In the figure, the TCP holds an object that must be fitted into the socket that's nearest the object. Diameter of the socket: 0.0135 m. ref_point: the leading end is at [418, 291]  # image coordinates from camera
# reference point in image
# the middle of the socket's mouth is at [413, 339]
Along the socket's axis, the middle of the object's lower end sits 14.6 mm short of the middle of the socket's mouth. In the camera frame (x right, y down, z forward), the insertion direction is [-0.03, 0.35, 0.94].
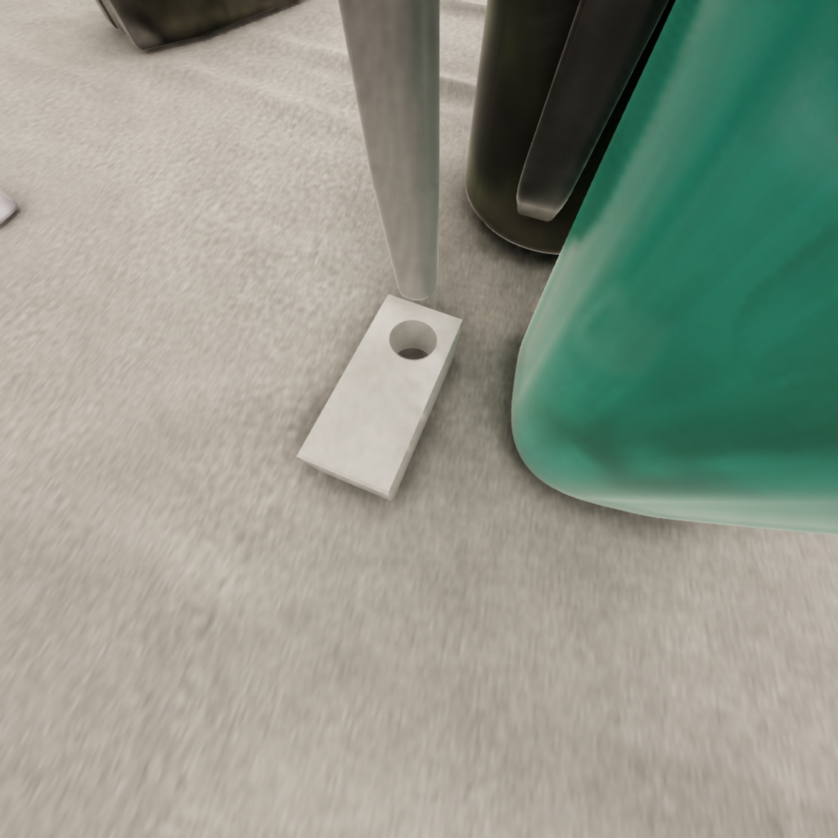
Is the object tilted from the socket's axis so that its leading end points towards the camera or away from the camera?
towards

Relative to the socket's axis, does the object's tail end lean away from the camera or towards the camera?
away

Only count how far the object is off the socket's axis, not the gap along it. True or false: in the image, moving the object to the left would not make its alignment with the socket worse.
True

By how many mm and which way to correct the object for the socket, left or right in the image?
1.0 mm left

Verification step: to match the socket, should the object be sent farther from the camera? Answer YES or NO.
NO

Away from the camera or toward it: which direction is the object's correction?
Toward the camera.
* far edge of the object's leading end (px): [419, 279]
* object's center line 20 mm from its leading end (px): [409, 191]
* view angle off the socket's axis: 35.7°
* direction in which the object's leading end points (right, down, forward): [0.08, 0.51, 0.86]
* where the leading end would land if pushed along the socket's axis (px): [417, 330]
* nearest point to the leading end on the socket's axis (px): [413, 301]
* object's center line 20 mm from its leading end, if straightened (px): [421, 202]
